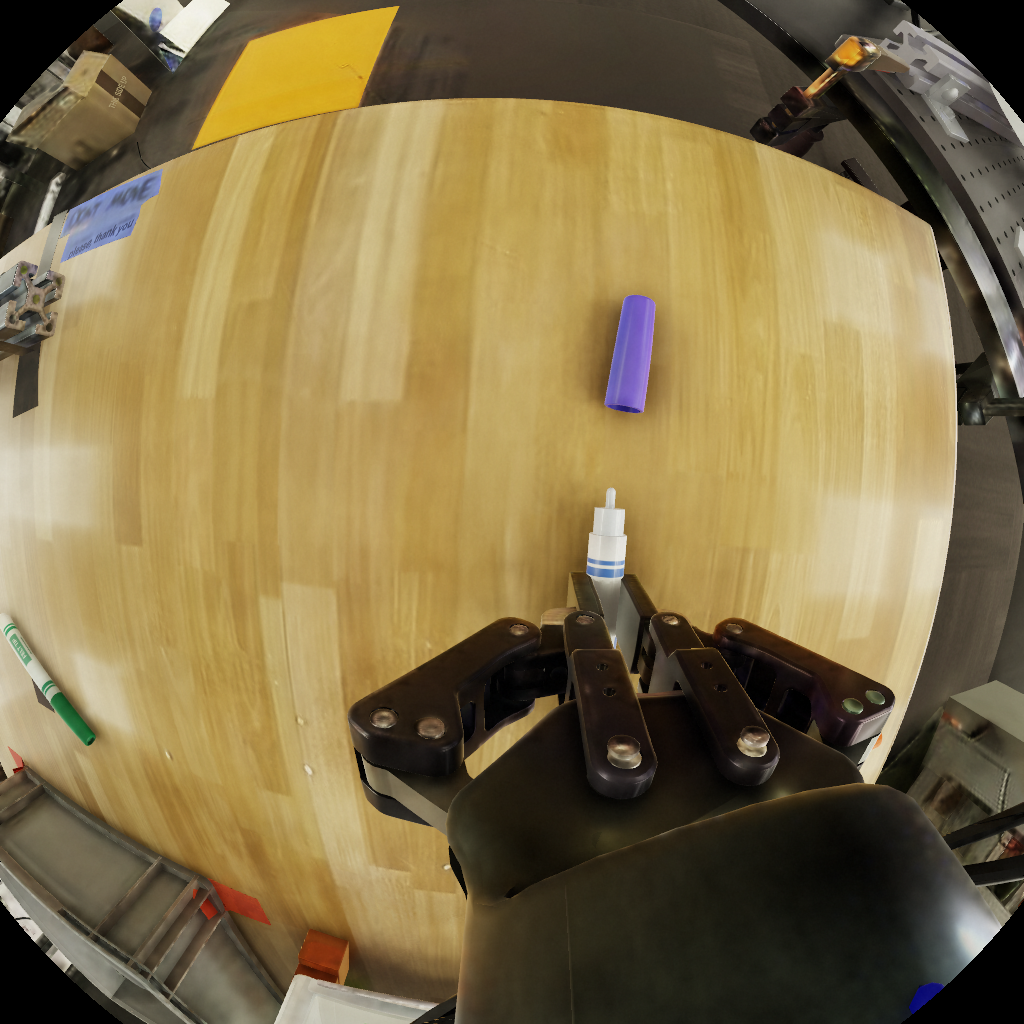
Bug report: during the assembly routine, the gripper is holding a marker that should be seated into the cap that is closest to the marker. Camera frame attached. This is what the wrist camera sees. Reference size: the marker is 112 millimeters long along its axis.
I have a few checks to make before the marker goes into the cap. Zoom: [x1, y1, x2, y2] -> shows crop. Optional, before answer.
[500, 370, 790, 660]
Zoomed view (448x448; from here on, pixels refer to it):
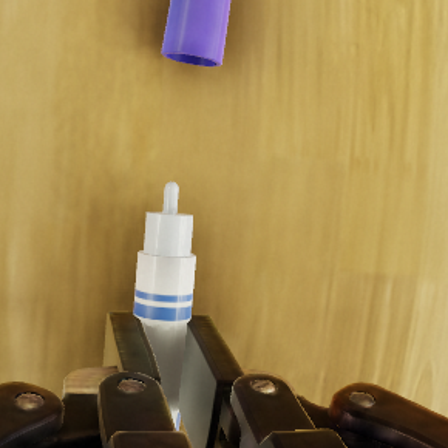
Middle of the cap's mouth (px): (191, 59)
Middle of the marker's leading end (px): (172, 181)
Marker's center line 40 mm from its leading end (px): (159, 345)
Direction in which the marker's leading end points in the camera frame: [0.05, -1.00, -0.08]
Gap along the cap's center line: 30.2 mm
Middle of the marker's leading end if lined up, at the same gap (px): (169, 180)
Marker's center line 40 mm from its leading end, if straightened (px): (138, 342)
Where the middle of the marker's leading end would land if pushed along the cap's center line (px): (194, 58)
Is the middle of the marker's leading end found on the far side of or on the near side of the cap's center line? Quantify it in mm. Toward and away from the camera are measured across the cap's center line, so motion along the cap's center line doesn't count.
Hard to tell from this view: probably between 7.0 mm to the near side and 3.0 mm to the far side. A closer look or another angle would help.
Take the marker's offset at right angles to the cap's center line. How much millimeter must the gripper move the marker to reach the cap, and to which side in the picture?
0.6 mm to the left
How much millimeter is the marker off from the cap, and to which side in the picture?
0.6 mm to the right
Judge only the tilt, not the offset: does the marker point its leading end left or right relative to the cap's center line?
Left
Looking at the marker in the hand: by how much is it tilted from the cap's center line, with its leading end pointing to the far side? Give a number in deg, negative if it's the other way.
0
